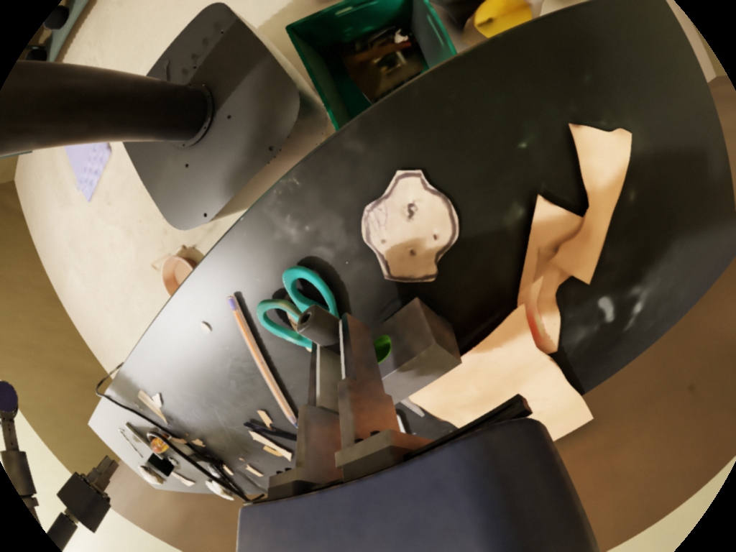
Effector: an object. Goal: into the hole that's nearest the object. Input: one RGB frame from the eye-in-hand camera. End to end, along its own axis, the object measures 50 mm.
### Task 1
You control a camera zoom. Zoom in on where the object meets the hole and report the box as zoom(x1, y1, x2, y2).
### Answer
zoom(290, 280, 420, 410)
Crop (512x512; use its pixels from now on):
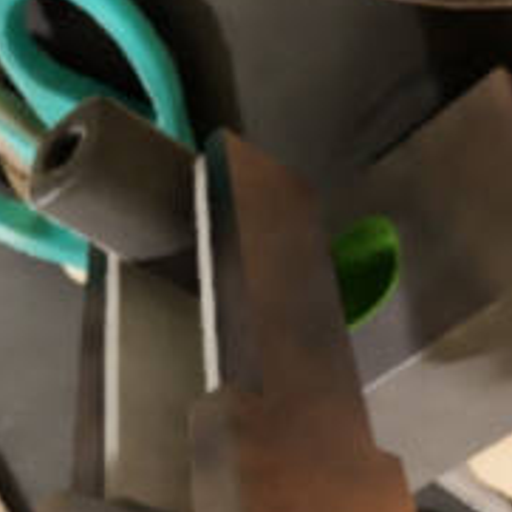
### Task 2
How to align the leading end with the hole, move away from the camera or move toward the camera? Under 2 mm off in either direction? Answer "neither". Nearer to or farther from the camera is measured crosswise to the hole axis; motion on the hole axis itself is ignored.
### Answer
toward
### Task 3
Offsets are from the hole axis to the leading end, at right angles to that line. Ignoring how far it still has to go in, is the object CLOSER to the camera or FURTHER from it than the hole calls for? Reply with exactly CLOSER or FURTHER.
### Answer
FURTHER
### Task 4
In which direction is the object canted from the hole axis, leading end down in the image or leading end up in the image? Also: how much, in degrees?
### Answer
up, 0.7°
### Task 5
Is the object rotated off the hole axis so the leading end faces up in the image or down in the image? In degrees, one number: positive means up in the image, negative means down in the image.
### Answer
0.7
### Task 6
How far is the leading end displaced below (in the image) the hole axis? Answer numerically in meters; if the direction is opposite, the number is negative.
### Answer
0.0053
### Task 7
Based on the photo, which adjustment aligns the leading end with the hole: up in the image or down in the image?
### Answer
up
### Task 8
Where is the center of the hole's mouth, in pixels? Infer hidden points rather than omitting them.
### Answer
[348, 278]
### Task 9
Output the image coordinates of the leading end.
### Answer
[294, 282]
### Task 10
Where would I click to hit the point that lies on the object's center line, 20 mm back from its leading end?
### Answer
[207, 232]
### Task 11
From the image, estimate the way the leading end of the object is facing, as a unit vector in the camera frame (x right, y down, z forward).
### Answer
[0.67, 0.54, 0.51]
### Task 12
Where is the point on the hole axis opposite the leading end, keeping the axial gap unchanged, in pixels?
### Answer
[332, 268]
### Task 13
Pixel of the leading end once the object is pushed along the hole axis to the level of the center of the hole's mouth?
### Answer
[309, 291]
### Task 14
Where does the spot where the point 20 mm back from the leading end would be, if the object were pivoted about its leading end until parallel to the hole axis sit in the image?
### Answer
[207, 230]
